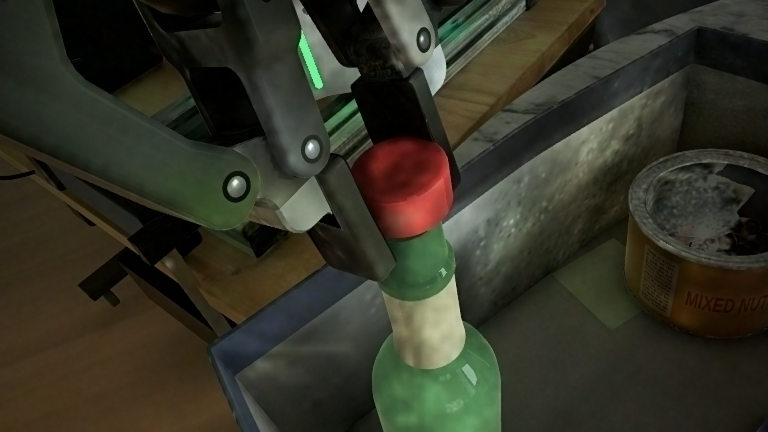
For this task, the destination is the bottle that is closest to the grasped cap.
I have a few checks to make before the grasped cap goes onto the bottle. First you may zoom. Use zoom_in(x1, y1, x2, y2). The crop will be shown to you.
zoom_in(300, 110, 470, 280)
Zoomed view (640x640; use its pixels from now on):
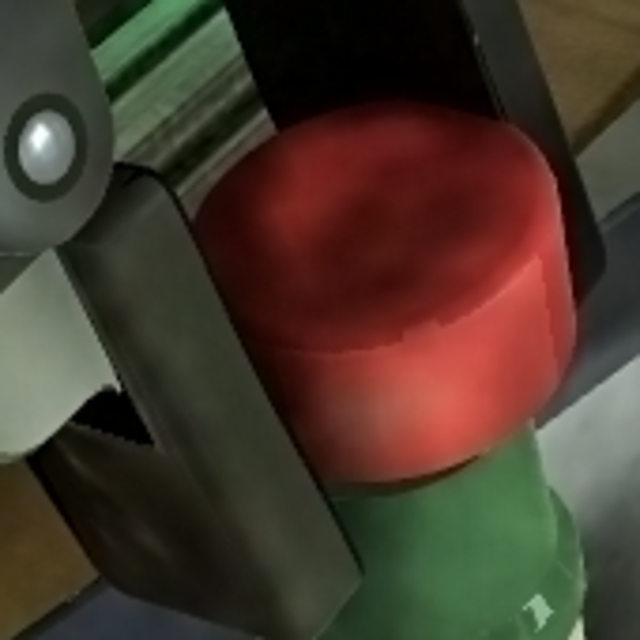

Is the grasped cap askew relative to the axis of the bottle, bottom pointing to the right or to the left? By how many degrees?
left, 0.8°

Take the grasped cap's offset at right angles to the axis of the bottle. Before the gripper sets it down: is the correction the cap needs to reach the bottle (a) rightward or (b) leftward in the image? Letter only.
b

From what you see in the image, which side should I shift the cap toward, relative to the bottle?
The left

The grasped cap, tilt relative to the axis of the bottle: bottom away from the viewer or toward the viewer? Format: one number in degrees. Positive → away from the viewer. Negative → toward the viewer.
2.0

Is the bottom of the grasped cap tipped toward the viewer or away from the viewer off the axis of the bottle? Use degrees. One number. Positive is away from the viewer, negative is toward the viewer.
2.0
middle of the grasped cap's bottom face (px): [396, 348]
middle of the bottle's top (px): [381, 394]
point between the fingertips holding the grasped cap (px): [366, 433]
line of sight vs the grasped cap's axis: 46.7°
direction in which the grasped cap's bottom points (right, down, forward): [0.20, 0.69, 0.70]
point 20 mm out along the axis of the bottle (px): [322, 182]
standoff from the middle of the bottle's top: 4.2 mm
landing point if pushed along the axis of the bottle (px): [407, 389]
